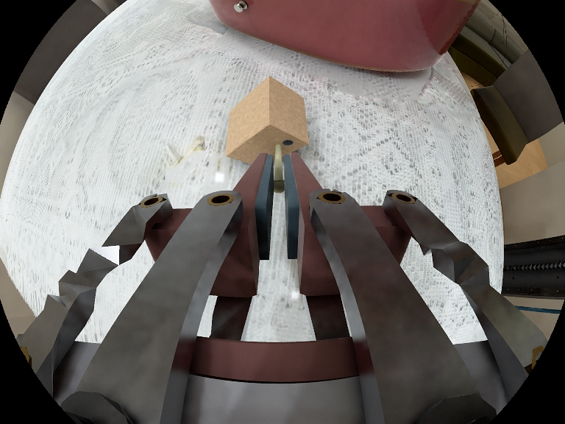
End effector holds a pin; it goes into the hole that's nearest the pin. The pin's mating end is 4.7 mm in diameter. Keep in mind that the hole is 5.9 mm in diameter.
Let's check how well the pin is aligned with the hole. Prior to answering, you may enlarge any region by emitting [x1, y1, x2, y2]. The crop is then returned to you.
[220, 110, 320, 210]
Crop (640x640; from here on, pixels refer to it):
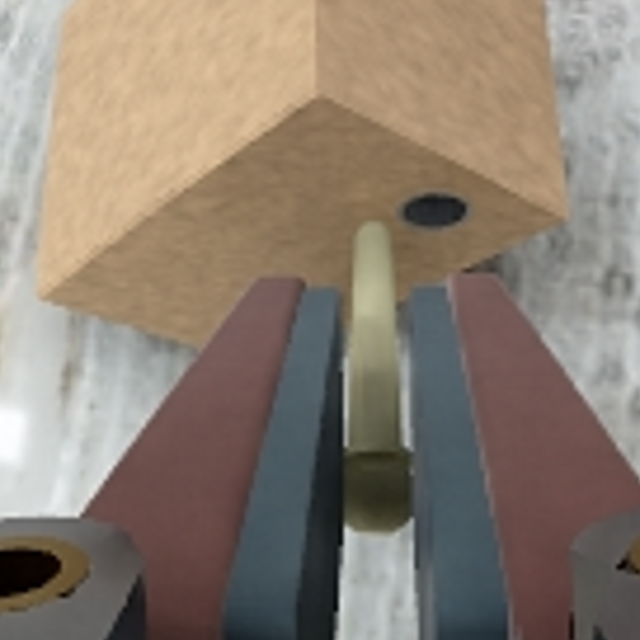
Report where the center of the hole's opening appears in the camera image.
(434, 211)
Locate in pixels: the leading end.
(373, 228)
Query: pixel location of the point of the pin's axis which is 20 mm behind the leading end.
(374, 423)
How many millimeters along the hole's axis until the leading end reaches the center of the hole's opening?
0 mm
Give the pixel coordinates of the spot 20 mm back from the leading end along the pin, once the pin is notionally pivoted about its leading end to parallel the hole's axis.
(379, 425)
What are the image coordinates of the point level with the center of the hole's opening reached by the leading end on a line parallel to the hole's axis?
(373, 226)
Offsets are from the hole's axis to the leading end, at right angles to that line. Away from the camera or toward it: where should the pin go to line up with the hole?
Toward it
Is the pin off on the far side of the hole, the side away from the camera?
Yes
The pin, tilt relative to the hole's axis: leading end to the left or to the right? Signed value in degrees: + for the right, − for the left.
1
